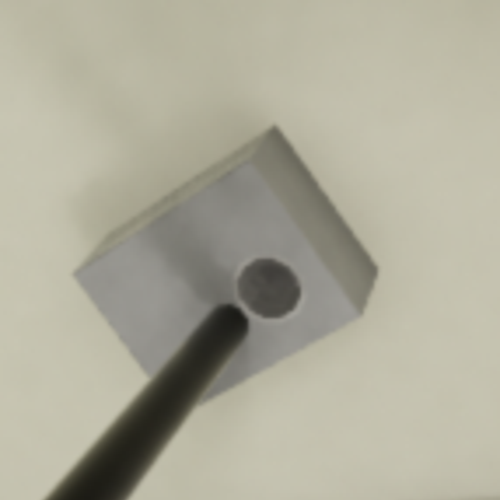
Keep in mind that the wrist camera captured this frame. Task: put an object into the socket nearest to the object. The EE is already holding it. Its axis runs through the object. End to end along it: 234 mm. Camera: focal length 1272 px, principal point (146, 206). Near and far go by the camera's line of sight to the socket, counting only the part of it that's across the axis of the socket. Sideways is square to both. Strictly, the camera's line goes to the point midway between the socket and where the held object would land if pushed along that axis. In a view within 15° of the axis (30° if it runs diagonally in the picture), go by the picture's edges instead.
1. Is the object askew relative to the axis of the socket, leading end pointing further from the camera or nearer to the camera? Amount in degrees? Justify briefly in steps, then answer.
Leading end at (227, 325)
50 mm back along its center line: (161, 408)
If it were straight, that would be at (151, 455)
The difference has a component of 43.1 px nearer to the camera
At about 5.24 px/mm, that's 43.1 / 5.24 = 8.2 mm
Its tail end leans asin(8.2 / 50) = 9° that way, so its leading end points further from the camera
So: further, 9°
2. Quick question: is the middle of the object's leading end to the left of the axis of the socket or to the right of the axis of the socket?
left
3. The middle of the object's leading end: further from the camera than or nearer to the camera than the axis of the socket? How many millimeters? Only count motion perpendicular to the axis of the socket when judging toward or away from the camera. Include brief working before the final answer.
Leading end at (227, 325), socket at (268, 288)
Gap along the axis ≈ 11.4 mm
Pushed straight in, it lands at (241, 302)
Its miss has a component of 25.7 px further from the camera
Scale that way ≈ 4.41 px/mm
Offset = 25.7 / 4.41 = 5.8 mm
So: further, 5.8 mm
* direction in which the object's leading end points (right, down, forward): [0.27, -0.17, 0.95]
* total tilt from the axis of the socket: 10°
